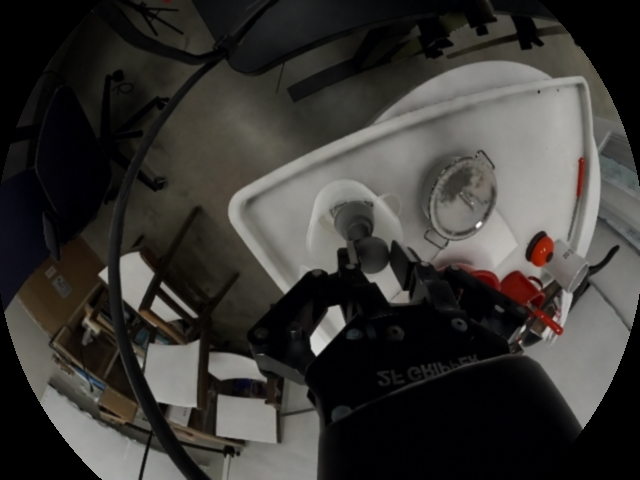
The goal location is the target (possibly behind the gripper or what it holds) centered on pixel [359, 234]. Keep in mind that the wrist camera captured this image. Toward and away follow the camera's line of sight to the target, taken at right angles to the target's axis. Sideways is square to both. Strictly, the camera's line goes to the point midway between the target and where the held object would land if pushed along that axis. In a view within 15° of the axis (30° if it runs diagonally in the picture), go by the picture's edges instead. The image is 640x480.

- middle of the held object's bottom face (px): (370, 254)
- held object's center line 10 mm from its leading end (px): (373, 259)
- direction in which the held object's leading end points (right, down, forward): [0.02, -0.39, 0.92]
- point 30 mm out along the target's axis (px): (366, 253)
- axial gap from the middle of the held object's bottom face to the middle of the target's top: 25.2 mm
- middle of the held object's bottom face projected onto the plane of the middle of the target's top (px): (364, 238)
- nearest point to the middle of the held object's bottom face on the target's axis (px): (364, 249)
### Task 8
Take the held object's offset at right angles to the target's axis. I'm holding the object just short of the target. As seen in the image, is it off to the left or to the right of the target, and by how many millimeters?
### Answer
To the right, 3.1 mm
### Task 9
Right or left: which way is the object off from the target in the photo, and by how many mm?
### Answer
Right, 3.1 mm
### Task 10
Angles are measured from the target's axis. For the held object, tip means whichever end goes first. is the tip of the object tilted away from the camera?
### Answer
yes
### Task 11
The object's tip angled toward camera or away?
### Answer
away
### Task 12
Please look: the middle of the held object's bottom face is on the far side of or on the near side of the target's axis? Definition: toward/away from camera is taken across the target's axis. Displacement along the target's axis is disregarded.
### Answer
far side
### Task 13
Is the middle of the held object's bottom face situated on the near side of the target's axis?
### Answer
no
